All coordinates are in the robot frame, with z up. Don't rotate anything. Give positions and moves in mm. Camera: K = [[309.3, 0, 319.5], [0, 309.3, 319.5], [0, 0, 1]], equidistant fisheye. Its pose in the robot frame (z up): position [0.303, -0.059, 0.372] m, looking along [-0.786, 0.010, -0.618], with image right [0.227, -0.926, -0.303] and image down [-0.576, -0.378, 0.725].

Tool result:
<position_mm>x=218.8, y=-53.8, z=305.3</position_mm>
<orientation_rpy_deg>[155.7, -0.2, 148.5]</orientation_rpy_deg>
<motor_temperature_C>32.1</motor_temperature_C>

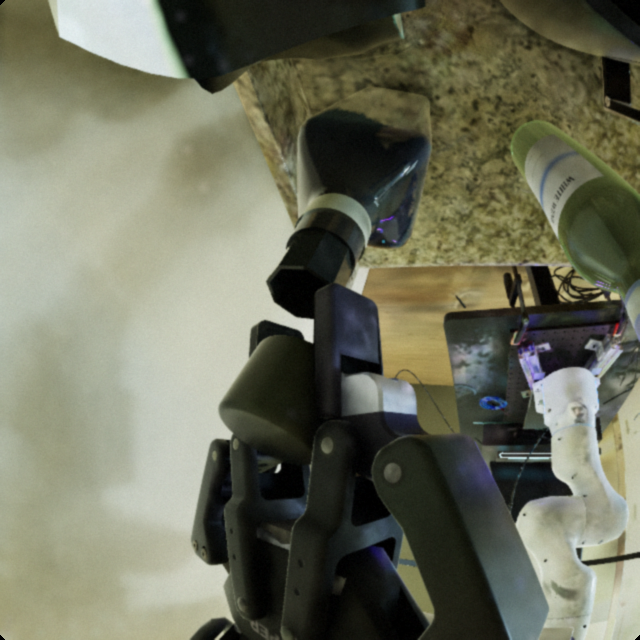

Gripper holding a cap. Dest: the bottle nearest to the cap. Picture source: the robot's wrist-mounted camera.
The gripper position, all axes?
x=218.8, y=-53.8, z=305.3
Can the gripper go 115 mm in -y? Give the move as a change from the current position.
x=0.0, y=-115.0, z=0.0
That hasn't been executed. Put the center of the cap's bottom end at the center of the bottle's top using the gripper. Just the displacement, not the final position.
x=7.1, y=10.4, z=-23.9
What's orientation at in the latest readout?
[155.7, -0.2, 148.5]
